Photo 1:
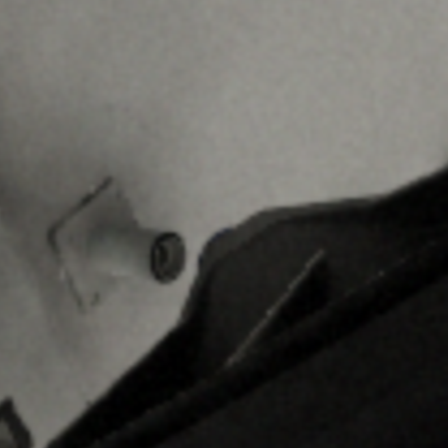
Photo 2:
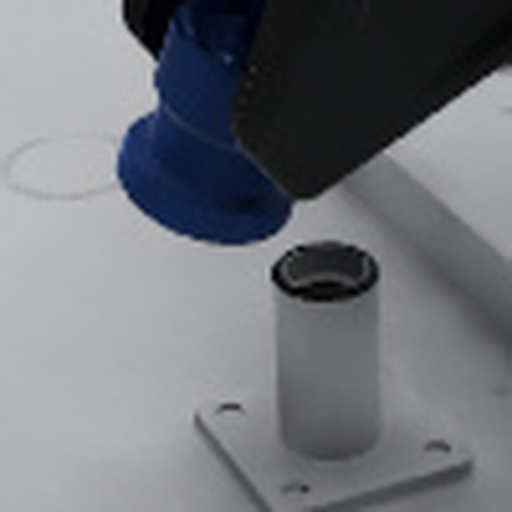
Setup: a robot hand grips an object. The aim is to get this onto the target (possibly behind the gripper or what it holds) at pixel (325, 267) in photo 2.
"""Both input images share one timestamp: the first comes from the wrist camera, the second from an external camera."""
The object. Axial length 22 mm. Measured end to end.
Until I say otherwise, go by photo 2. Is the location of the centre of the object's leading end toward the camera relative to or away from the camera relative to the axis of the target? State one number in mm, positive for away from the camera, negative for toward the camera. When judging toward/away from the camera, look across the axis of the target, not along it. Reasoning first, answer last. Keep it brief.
Photo 2: leading end at [201, 192], target at [325, 267]
Photo 1: leading end at [233, 269], target at [169, 257]
Let g be the gap along the axis, d the offset away from photo 2's camera, and s the offset to the right in photo 2
s ≈ -9.3 mm
In photo 2 it looks 6.2 mm out along the axis: 0.86 g + 0.51 d + 0.02 s = 6.2
In photo 1 it looks 0.2 mm across the axis (down is positive): 0.95 d + 0.31 s = 0.2
Solving: g = 5.5 mm, d = 3.2 mm
Final answer: 3.2
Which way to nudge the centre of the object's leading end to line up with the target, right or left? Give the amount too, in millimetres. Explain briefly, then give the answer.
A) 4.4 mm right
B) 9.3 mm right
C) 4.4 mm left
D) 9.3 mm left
Leading end at [201, 192], target at [325, 267]
Gap along the axis ≈ 5.4 mm
Pushed straight on, it lands at [204, 251]
Its miss has a component of 119.5 px left
Scale that way ≈ 12.79 px/mm
Offset = 119.5 / 12.79 = 9.3 mm
Final answer: B
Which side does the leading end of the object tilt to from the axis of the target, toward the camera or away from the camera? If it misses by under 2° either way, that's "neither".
Away
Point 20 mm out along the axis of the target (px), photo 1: [265, 273]
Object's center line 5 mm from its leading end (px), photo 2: [220, 140]
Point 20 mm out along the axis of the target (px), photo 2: [317, 33]
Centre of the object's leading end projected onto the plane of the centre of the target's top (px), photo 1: [209, 265]
